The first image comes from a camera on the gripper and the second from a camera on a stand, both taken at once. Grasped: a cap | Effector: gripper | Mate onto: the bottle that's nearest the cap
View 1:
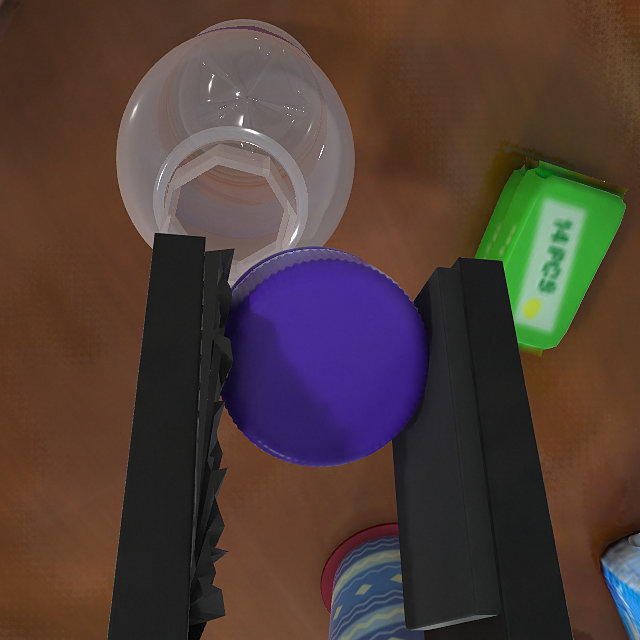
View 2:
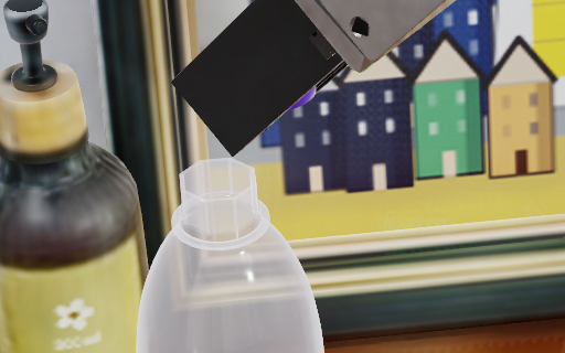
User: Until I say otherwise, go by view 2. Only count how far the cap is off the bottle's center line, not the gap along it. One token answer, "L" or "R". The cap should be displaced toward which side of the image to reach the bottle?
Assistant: L
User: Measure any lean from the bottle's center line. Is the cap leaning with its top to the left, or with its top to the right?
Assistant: Top to the left
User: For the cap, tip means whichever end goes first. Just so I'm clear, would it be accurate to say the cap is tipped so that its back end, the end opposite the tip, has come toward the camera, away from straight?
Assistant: No
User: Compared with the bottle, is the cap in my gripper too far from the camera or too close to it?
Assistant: It's too far from the camera.
